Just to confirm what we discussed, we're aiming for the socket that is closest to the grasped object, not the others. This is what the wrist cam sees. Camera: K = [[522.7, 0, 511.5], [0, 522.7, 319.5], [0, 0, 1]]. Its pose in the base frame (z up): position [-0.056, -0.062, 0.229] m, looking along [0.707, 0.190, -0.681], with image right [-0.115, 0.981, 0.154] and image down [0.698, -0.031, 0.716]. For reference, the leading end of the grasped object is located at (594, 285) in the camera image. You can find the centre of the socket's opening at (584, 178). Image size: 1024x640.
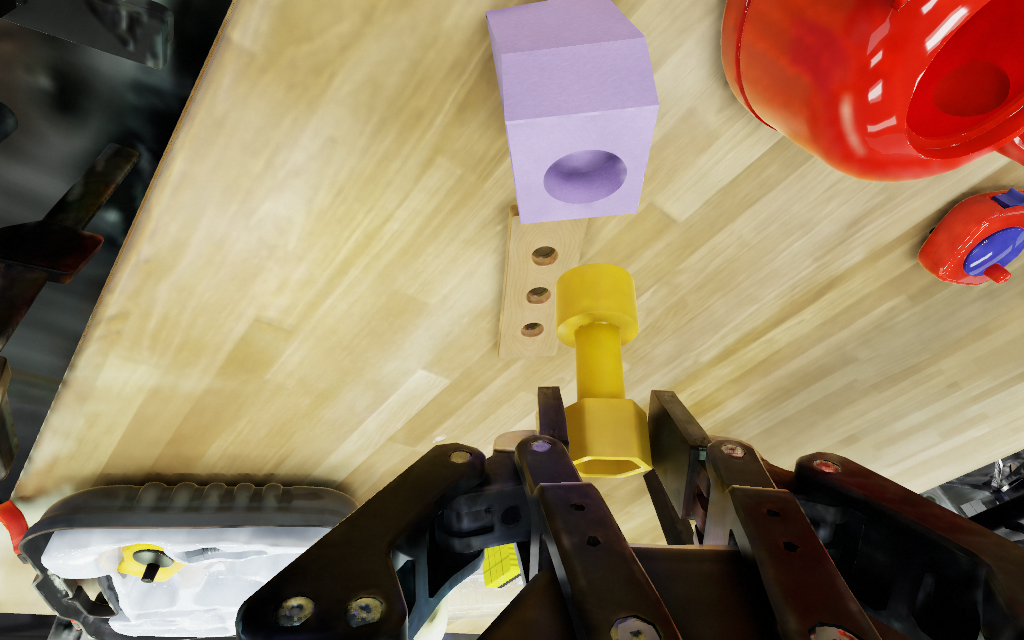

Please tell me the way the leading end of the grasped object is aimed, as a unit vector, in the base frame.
[-0.26, 0.14, -0.95]

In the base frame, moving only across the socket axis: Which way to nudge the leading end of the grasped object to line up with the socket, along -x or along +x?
-x

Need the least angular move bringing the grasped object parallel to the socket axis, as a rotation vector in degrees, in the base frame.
[-5, 6, 2]

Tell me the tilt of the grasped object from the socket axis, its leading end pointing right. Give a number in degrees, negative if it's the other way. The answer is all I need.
3

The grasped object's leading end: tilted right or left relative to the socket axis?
right

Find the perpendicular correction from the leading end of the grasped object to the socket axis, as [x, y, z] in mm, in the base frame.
[-14.3, -4.5, 5.3]

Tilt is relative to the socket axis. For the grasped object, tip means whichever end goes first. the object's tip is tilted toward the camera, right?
no

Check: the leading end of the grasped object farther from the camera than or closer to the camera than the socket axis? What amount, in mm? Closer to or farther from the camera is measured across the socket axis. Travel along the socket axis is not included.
farther, 15.9 mm

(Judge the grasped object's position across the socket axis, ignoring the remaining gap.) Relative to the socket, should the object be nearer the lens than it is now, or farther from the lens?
Nearer

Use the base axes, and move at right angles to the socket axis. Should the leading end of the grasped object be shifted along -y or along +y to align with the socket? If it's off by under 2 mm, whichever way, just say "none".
-y
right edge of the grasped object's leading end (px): (634, 282)
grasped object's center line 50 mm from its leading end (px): (602, 417)
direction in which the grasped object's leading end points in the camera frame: [0.03, -0.87, 0.49]
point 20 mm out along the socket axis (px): (590, 225)
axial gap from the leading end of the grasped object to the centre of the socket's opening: 35.6 mm
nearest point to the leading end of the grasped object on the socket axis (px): (595, 264)
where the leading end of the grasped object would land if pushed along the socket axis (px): (584, 204)
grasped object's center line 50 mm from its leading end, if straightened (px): (610, 421)
